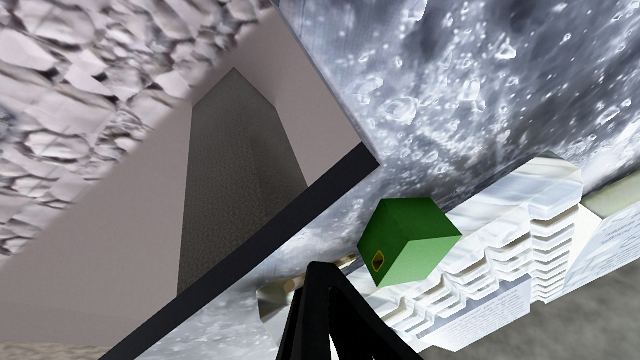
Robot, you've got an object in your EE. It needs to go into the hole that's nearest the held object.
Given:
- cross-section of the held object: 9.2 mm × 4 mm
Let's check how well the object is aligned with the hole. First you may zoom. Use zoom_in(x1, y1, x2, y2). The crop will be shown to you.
zoom_in(320, 200, 420, 300)
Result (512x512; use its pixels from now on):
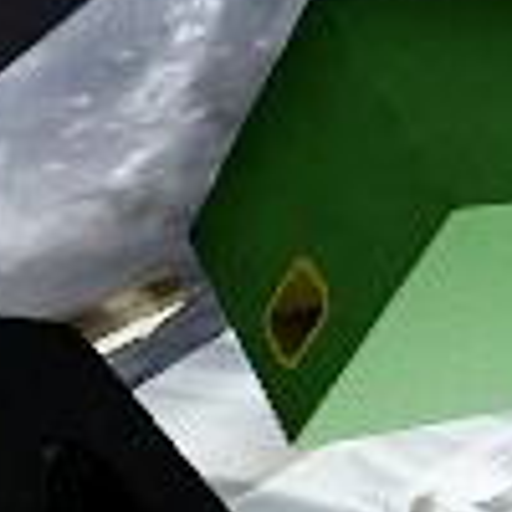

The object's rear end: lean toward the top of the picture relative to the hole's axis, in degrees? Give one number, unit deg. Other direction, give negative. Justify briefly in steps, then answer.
Leading end at (156, 301)
10 mm back along its center line: (96, 327)
If it were straight, that would be at (73, 311)
The difference has a component of 19.0 px toward the bottom of the picture
At about 9.92 px/mm, that's 19.0 / 9.92 = 1.9 mm
Its rear end leans asin(1.9 / 10) = 11° that way, so its leading end points toward the top of the picture
=> -11

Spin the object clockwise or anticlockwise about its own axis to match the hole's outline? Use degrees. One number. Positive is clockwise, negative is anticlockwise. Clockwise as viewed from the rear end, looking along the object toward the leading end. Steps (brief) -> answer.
Across its leading end, its midline runs from (146, 285) to (166, 317)
Matched to the hole, that would run from (144, 287) to (168, 315)
So it's rolled about 10° clockwise
=> -10

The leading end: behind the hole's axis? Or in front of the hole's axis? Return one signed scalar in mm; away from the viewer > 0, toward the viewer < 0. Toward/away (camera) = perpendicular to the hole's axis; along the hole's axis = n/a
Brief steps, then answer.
Leading end at (156, 301), hole at (295, 313)
Gap along the axis ≈ 13.6 mm
Pushed straight in, it lands at (261, 288)
Its miss has a component of 28.9 px away from the viewer
Scale that way ≈ 4.94 px/mm
Offset = 28.9 / 4.94 = 5.9 mm
=> 5.9

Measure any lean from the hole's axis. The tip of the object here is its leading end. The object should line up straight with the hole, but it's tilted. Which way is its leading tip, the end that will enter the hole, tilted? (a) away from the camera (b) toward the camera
a

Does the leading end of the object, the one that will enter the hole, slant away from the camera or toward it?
away

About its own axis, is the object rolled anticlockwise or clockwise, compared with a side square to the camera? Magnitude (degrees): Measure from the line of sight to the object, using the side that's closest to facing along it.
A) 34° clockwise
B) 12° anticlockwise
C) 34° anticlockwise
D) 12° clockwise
B
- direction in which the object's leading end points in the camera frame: [0.70, -0.07, 0.71]
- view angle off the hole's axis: 57°
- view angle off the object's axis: 43°
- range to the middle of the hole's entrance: 16.1 cm
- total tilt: 23°
